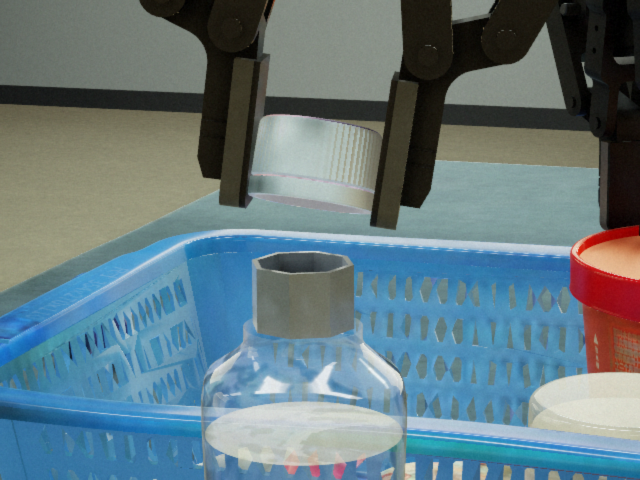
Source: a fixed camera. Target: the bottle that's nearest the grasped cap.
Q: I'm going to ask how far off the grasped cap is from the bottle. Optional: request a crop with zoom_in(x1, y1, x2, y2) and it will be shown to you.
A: zoom_in(170, 80, 450, 360)
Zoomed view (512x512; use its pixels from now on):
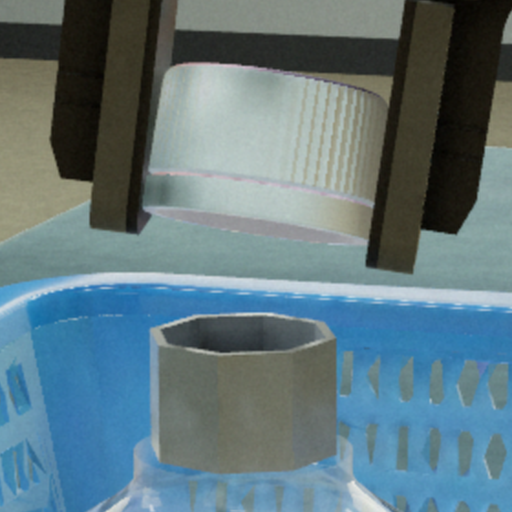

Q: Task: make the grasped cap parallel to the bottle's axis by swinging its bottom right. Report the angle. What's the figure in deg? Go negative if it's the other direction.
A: 9.1

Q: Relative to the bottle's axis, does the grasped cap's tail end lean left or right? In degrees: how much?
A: 9.1° right

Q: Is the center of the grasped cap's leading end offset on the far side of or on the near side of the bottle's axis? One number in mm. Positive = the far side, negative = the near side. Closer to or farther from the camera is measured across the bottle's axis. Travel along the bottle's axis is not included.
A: -5.8

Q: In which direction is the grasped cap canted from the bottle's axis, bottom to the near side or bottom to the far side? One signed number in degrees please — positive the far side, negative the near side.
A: -15.6

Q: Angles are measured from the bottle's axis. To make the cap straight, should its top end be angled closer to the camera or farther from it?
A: It should be angled closer to the camera.

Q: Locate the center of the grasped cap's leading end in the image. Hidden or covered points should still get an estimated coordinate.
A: [256, 226]

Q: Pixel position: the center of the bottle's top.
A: [242, 333]

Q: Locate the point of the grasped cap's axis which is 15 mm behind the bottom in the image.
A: [272, 119]

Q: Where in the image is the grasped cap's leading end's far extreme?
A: [251, 234]

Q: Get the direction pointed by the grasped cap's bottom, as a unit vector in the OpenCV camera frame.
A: [-0.15, 0.99, -0.06]

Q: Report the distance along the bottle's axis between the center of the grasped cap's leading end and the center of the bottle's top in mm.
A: 16.4 mm

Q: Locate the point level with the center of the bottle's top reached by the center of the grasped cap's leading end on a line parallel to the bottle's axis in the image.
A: [257, 342]
